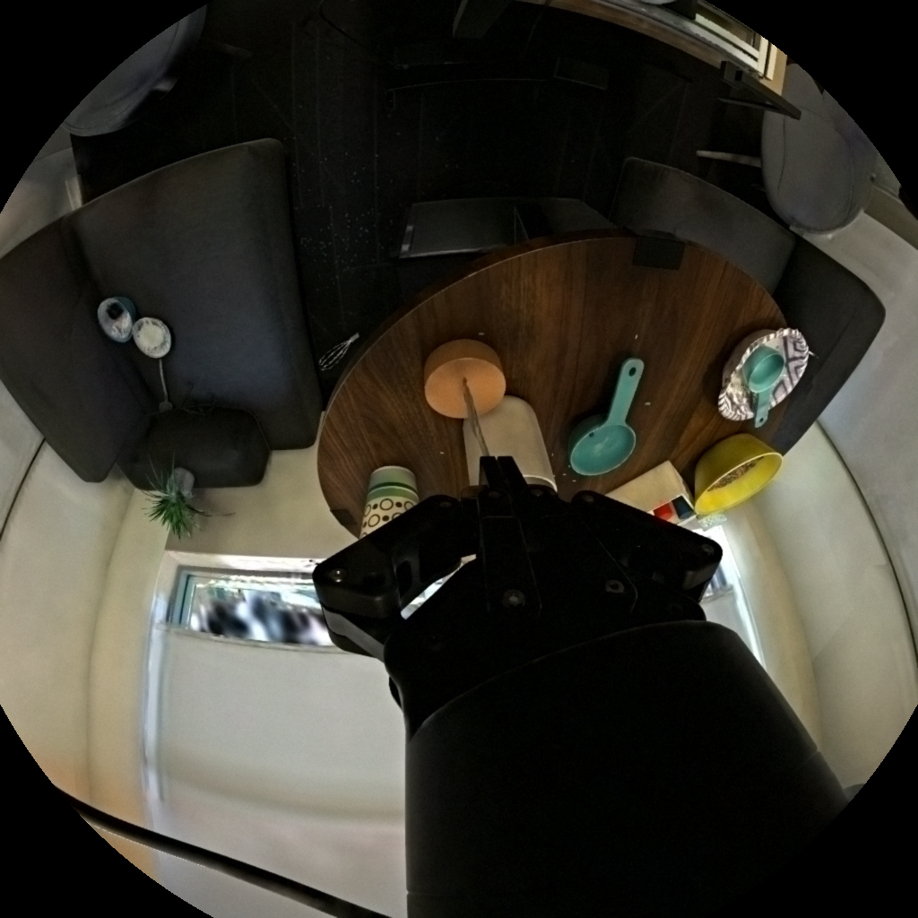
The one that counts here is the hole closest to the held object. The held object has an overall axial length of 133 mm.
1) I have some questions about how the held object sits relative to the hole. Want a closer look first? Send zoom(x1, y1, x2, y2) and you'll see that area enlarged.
zoom(390, 290, 670, 570)
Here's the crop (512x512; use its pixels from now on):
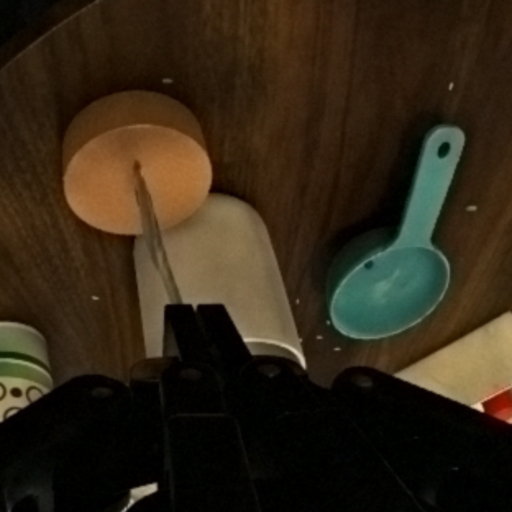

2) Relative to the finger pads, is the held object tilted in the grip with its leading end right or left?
Left

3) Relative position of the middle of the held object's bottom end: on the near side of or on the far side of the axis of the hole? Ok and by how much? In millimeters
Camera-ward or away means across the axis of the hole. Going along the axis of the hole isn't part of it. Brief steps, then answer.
Leading end at (142, 203), hole at (138, 184)
Gap along the axis ≈ 35.9 mm
Pushed straight in, it lands at (134, 149)
Its miss has a component of 35.8 px to the near side
Scale that way ≈ 1.59 px/mm
Offset = 35.8 / 1.59 = 22.5 mm
Final answer: Near side, 22.5 mm

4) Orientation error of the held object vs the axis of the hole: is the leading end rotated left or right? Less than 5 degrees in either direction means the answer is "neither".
neither

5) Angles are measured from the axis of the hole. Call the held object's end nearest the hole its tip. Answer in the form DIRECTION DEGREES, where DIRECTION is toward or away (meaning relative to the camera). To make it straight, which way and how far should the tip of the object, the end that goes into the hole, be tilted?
toward 24
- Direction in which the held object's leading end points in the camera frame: [-0.09, -0.48, 0.87]
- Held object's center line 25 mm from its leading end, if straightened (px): (148, 247)
